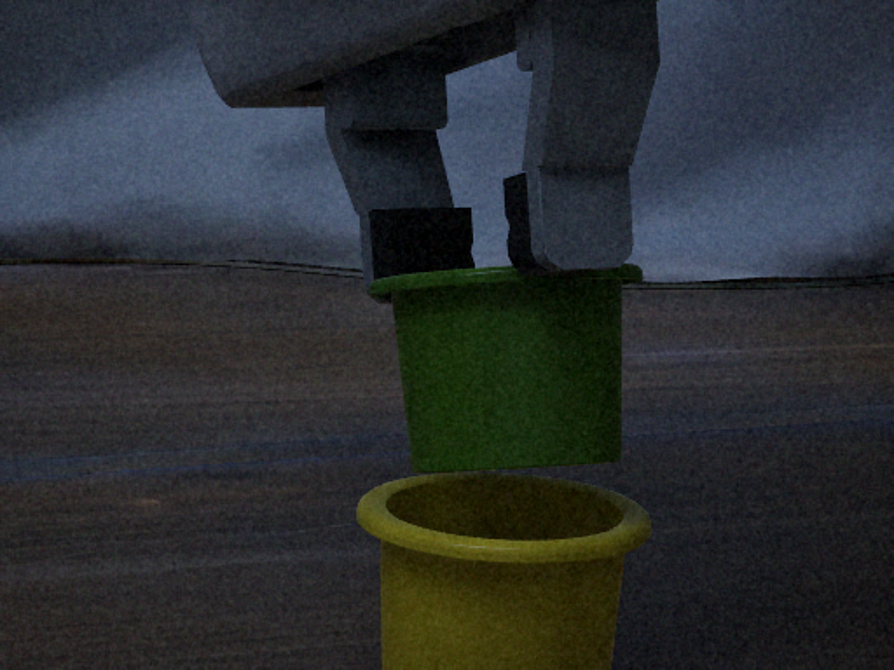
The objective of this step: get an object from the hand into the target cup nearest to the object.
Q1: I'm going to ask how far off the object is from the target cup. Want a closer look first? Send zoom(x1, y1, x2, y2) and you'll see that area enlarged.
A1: zoom(290, 200, 730, 640)
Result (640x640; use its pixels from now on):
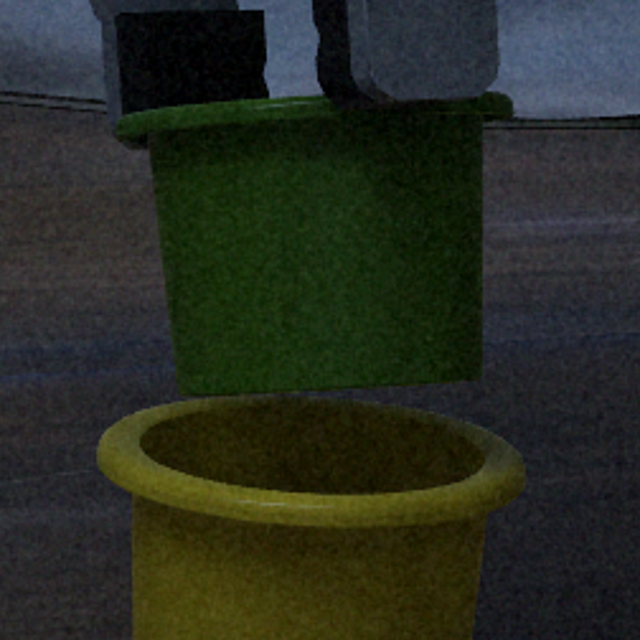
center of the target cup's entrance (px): [312, 445]
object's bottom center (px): [330, 388]
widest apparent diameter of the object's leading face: 305 px
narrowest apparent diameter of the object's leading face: 5 px
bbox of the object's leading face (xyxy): [177, 379, 482, 397]
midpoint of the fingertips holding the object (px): [294, 135]
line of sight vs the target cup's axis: 75°
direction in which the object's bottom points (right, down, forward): [0.06, 1.00, -0.03]
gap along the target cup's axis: 8 mm
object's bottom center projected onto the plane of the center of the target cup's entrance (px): [327, 446]
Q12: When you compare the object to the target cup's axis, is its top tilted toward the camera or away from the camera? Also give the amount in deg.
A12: 13° away
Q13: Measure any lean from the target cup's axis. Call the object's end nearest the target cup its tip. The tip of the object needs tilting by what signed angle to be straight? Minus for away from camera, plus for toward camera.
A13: -13°
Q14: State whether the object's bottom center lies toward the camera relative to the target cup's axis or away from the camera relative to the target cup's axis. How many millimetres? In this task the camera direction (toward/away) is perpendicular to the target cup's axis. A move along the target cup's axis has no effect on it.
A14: 0 mm
